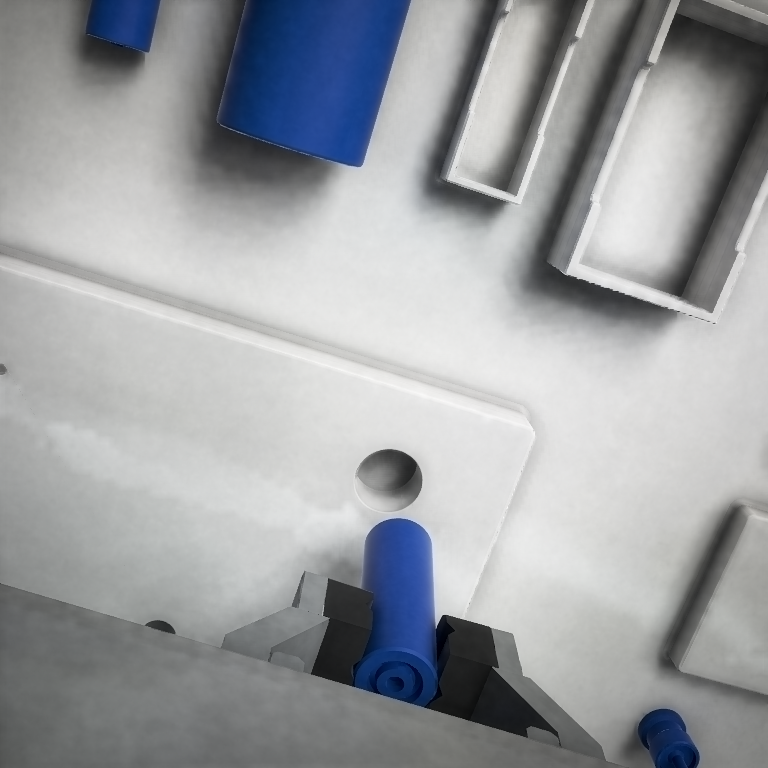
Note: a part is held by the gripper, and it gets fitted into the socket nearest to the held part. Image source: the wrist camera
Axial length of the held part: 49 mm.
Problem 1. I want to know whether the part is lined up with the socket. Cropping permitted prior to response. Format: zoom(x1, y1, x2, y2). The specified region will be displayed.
zoom(220, 380, 580, 740)
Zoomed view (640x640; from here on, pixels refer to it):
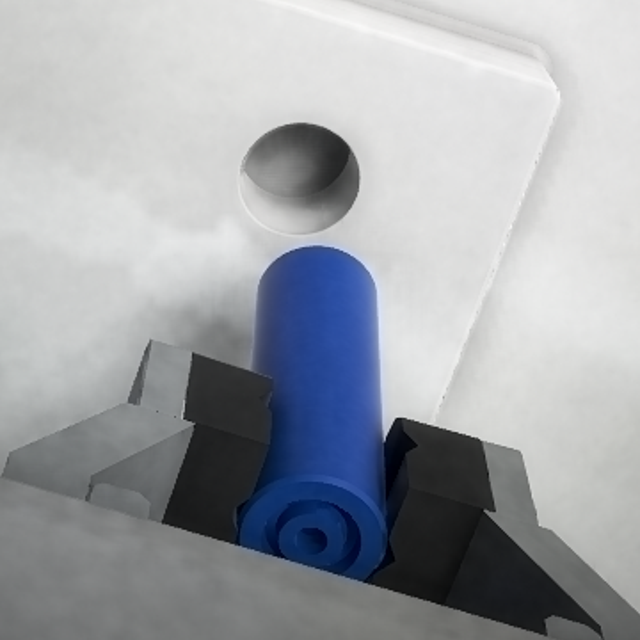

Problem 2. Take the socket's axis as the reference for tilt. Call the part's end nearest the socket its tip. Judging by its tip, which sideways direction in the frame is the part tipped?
Right

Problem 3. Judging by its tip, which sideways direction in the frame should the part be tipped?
Left

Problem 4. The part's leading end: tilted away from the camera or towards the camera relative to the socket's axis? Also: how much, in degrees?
3.8° towards
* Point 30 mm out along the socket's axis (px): [313, 274]
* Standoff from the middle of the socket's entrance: 15.2 mm
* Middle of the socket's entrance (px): [299, 180]
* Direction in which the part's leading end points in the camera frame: [0.03, -0.36, 0.93]
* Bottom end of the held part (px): [317, 297]
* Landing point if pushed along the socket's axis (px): [309, 248]

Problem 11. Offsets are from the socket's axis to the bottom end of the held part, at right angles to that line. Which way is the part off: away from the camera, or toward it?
away

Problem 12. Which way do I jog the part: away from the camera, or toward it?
toward
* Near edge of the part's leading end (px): [308, 244]
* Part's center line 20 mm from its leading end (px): [314, 382]
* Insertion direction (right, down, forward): [-0.05, -0.28, 0.96]
